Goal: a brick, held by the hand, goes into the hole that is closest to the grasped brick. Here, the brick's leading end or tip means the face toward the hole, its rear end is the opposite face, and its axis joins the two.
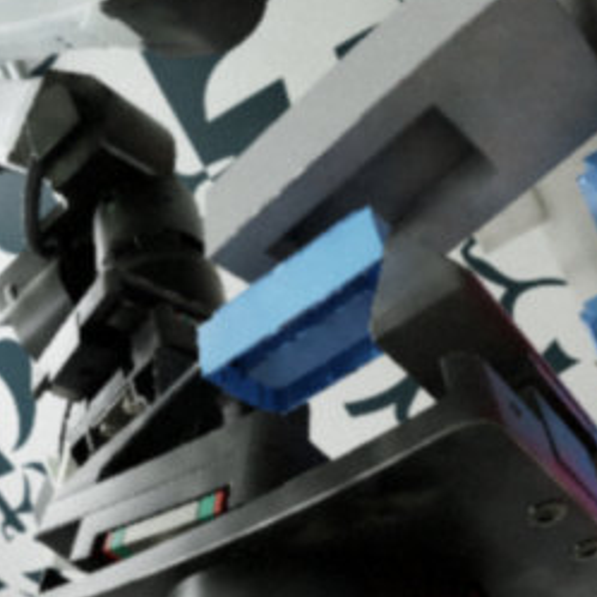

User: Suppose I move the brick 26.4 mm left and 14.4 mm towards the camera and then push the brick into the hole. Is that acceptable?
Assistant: Not yet. That move goes the wrong way. Roll the brick 6° counterclockwise, as seen from its rear end. Shift the brick 26.4 mm right and 14.4 mm towards the camera. Then guide it straight in.
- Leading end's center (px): (309, 285)
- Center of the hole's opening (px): (382, 211)
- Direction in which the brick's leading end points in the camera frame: [-0.21, -0.61, 0.76]
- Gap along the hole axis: 6.9 mm
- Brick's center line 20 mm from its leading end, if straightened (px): (319, 335)
